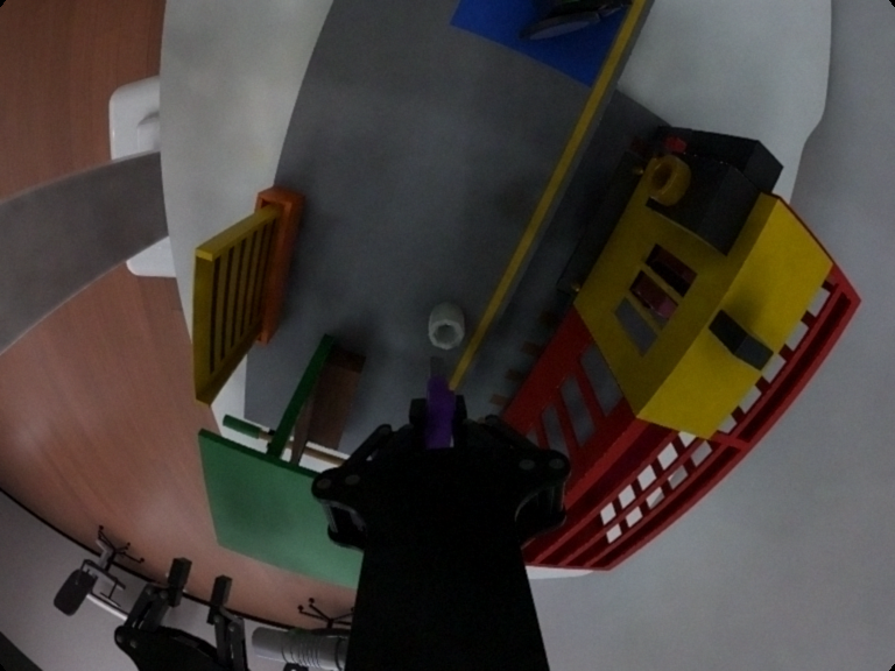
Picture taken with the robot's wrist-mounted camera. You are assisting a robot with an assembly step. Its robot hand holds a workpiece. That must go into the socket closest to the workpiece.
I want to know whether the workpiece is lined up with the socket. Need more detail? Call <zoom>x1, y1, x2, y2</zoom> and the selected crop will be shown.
<zoom>370, 290, 490, 410</zoom>
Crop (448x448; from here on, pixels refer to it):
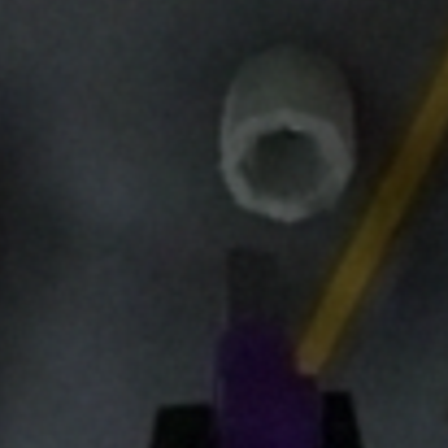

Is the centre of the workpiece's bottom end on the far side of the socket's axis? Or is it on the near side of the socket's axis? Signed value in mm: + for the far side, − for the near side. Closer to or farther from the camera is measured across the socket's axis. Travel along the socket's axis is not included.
1

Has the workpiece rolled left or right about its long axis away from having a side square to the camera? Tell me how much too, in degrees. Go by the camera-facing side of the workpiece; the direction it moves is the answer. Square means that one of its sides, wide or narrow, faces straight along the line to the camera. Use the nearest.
right, 6 deg

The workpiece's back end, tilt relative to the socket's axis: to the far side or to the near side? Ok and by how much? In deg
near side, 1 deg

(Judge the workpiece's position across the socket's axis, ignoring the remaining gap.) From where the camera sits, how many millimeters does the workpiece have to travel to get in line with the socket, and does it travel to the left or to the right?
5 mm, to the right

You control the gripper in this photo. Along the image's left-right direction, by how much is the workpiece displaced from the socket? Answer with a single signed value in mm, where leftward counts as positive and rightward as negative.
+5 mm

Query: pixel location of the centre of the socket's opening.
(286,165)

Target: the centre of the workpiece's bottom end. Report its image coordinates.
(250,261)

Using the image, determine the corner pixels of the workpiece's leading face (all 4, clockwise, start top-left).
(229,242), (273,244), (269,280), (227,278)

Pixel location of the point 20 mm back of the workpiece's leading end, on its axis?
(253,337)

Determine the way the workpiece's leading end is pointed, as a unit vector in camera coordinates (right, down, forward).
[-0.05, -0.50, 0.86]

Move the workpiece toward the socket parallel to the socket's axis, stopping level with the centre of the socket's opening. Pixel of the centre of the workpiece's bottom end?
(255,169)
